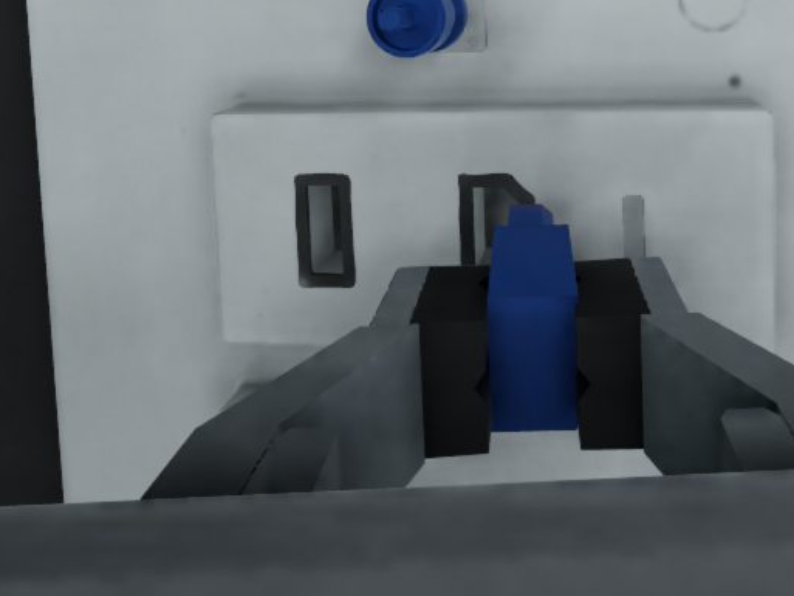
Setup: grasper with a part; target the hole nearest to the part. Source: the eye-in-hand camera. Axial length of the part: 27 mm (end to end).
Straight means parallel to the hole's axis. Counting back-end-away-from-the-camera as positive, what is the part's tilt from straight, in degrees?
6 degrees
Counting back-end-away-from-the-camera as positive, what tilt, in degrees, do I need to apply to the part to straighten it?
-6 degrees
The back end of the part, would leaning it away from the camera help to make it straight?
No
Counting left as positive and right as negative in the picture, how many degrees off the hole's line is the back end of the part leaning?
-9°
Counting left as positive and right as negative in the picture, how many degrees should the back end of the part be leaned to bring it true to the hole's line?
9°
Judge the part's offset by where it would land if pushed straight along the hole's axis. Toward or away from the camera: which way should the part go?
Away from the camera
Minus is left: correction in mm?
-7.1 mm
